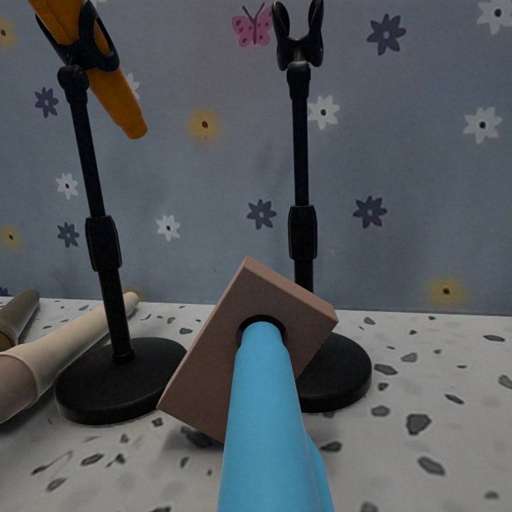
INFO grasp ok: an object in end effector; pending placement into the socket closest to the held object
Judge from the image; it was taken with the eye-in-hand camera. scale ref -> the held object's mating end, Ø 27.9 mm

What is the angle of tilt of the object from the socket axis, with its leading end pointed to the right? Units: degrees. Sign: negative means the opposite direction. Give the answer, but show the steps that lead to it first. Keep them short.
Leading end at (261, 337)
50 mm back along its center line: (264, 400)
If it were straight, that would be at (257, 392)
The difference has a component of 7.0 px to the right
At about 2.24 px/mm, that's 7.0 / 2.24 = 3.1 mm
Its rear end leans asin(3.1 / 50) = 4° that way, so its leading end points to the left
Final answer: -4

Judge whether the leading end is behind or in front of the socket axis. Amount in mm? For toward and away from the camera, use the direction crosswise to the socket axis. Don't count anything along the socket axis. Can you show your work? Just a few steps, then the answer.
Leading end at (261, 337), socket at (261, 338)
Gap along the axis ≈ 1.2 mm
Pushed straight in, it lands at (261, 336)
Its miss has a component of 2.6 px toward the viewer
Scale that way ≈ 1.52 px/mm
Offset = 2.6 / 1.52 = 1.7 mm
Final answer: in front, 1.7 mm

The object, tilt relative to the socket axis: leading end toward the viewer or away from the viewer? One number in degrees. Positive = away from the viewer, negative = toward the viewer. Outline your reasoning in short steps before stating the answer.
Leading end at (261, 337)
50 mm back along its center line: (264, 400)
If it were straight, that would be at (257, 392)
The difference has a component of 8.1 px away from the viewer
At about 1.92 px/mm, that's 8.1 / 1.92 = 4.2 mm
Its rear end leans asin(4.2 / 50) = 5° that way, so its leading end points toward the viewer
Final answer: -5
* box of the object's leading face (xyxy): [242, 320, 280, 353]
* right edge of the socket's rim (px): (288, 340)
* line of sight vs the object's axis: 34°
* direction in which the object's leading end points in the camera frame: [-0.01, -0.34, 0.94]
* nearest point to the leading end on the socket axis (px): (261, 339)
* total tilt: 6°
